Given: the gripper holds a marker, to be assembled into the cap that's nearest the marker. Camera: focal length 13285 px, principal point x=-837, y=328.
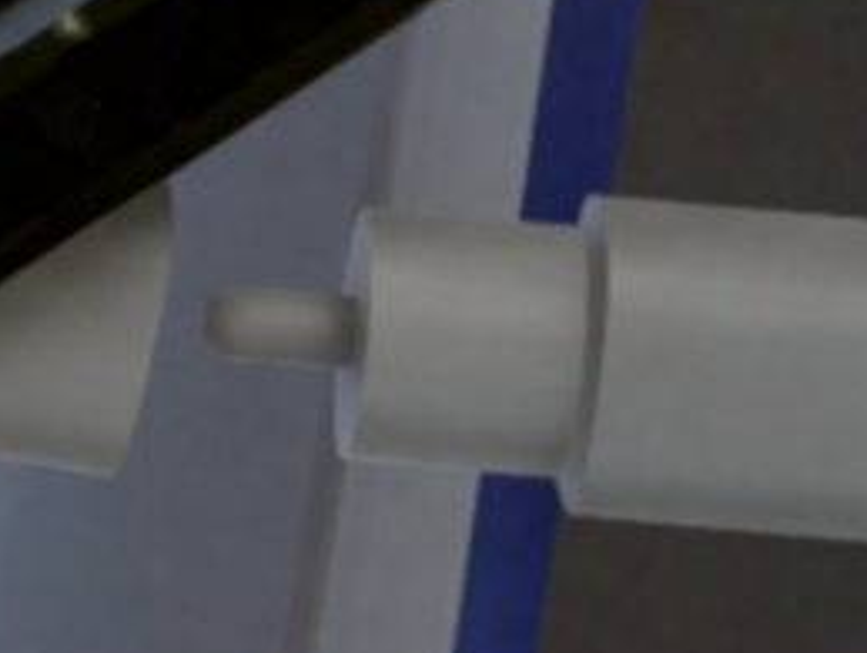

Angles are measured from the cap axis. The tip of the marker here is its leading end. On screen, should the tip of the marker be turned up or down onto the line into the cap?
up
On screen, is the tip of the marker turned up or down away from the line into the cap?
down
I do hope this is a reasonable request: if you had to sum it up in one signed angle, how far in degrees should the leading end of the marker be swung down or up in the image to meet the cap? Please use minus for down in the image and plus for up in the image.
+5°
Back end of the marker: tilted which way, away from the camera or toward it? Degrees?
Toward the camera, 5°
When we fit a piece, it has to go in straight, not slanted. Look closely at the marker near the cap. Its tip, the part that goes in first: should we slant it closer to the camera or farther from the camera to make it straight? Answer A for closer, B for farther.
A
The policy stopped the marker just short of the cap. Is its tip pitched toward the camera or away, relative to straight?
Its tip is pitched away from the camera.
